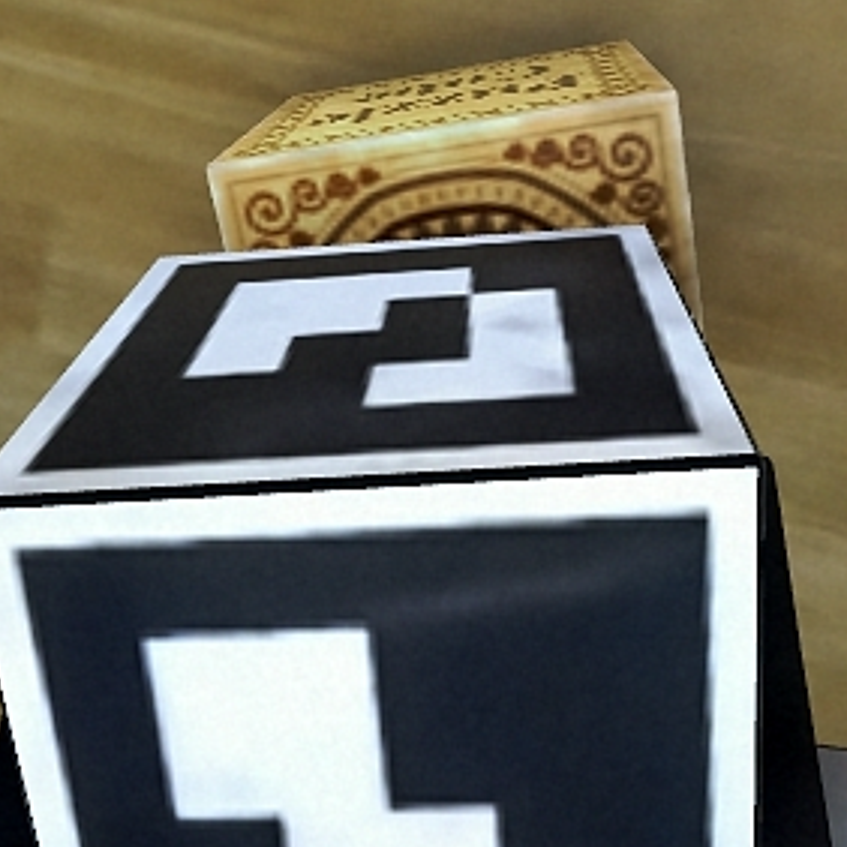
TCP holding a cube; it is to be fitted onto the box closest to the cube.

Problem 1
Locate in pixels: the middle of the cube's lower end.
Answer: (420, 461)

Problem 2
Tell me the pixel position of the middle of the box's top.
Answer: (474, 353)

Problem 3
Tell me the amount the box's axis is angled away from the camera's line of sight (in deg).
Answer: 21 degrees

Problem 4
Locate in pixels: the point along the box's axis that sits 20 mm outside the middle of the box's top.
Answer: (468, 417)

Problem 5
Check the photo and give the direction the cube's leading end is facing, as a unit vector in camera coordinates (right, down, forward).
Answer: [0.03, -0.33, 0.94]

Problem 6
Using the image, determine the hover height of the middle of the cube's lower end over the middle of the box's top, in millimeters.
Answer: 12 mm

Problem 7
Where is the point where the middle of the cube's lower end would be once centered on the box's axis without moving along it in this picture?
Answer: (471, 390)

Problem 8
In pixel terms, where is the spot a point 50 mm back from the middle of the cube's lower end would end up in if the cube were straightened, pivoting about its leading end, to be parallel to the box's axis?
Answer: (373, 741)

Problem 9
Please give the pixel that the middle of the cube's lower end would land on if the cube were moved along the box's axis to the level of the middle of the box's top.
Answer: (427, 420)

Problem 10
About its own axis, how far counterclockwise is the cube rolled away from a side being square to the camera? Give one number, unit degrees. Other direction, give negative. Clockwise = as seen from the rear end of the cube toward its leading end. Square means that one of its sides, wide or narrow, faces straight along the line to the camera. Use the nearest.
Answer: 10

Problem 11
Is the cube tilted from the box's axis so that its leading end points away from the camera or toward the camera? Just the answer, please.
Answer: toward

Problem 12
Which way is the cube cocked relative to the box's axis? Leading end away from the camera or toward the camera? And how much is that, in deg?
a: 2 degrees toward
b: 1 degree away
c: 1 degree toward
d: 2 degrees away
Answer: a

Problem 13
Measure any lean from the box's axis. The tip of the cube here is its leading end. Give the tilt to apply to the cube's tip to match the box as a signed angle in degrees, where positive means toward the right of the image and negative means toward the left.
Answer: +2°

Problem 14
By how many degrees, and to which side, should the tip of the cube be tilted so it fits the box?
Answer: 2° to the right

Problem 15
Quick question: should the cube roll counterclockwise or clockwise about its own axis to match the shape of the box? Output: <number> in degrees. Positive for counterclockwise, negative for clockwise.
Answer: 5

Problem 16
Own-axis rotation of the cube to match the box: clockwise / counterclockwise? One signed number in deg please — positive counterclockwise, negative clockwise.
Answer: 5

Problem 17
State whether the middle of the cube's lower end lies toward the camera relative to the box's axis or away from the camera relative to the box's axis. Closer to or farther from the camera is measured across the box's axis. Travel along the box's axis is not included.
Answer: away

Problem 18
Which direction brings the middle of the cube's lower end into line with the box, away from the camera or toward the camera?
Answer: toward

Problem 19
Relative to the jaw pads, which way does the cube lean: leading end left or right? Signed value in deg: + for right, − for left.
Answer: -2
